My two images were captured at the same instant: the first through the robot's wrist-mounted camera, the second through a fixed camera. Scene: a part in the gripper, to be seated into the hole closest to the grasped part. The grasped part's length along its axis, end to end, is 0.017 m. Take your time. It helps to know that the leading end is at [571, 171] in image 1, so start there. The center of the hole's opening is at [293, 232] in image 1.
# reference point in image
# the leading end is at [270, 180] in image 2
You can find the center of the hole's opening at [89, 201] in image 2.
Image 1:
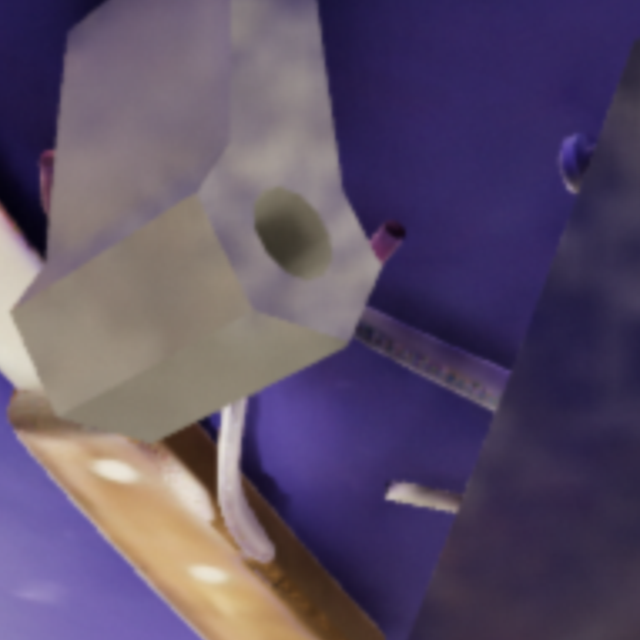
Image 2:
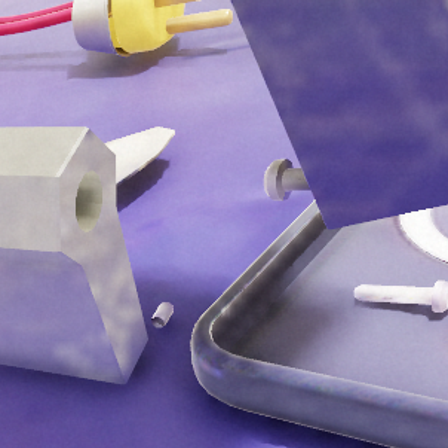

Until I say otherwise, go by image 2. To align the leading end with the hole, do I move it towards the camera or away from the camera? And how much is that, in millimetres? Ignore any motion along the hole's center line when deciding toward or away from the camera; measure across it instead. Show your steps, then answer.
Image 2: leading end at [270, 180], hole at [89, 201]
Image 1: leading end at [571, 171], hole at [293, 232]
Let g be the gap along the axis, d the offset away from image 2's camera, and s the offset downward in image 2
s ≈ -3.7 mm
In image 2 it looks 22.4 mm out along the axis: 0.9 g + 0.44 d + 0.01 s = 22.4
In image 1 it looks 7.2 mm across the axis (down is positive): -0.99 d - 0.14 s = 7.2
Solving: g = 28.2 mm, d = -6.7 mm
=> away, 6.7 mm

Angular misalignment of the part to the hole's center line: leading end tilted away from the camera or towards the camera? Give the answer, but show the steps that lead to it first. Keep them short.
If it were straight, the part would be seen about 74° from end-on
It's seen about 64° from end-on
Its rear end leans 74 - 64 = 10° towards the camera, so its leading end points away from the camera
=> away

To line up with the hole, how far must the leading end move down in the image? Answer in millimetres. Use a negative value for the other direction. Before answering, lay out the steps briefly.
Leading end at [270, 180], hole at [89, 201]
Gap along the axis ≈ 28.3 mm
Pushed straight in, it lands at [70, 175]
Its miss has a component of 26.0 px up in the image
Scale that way ≈ 6.96 px/mm
Offset = 26.0 / 6.96 = 3.7 mm
=> 3.7
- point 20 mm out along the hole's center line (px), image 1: [456, 132]
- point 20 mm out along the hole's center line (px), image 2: [220, 207]
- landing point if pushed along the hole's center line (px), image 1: [322, 313]
